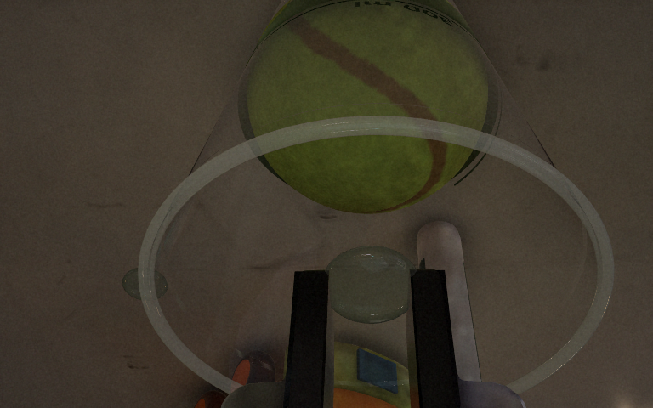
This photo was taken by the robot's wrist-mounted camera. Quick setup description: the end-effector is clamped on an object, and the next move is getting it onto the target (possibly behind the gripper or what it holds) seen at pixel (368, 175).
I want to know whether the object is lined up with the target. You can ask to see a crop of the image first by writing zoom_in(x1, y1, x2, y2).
zoom_in(220, 138, 490, 408)
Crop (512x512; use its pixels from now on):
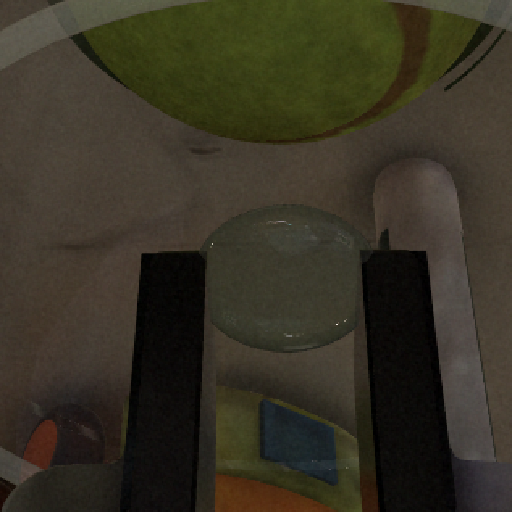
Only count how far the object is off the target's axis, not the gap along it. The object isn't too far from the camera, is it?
Yes, it is.
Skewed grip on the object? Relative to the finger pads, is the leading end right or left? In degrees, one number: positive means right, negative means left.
0
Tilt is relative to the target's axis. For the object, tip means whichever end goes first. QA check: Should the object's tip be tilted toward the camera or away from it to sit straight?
The tip should be tilted 6° toward the camera.
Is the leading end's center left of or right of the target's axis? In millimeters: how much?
Left, 0.3 mm
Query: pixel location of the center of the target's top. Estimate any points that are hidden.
(282, 70)
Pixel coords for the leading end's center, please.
(285, 261)
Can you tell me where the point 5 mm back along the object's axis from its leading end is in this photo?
(286, 293)
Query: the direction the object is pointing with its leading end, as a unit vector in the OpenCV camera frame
[0.03, -0.63, 0.78]
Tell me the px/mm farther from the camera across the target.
5.8
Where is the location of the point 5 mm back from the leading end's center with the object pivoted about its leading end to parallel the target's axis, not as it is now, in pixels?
(286, 296)
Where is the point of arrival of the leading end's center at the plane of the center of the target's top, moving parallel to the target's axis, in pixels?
(280, 79)
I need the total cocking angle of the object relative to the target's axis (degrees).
6 degrees
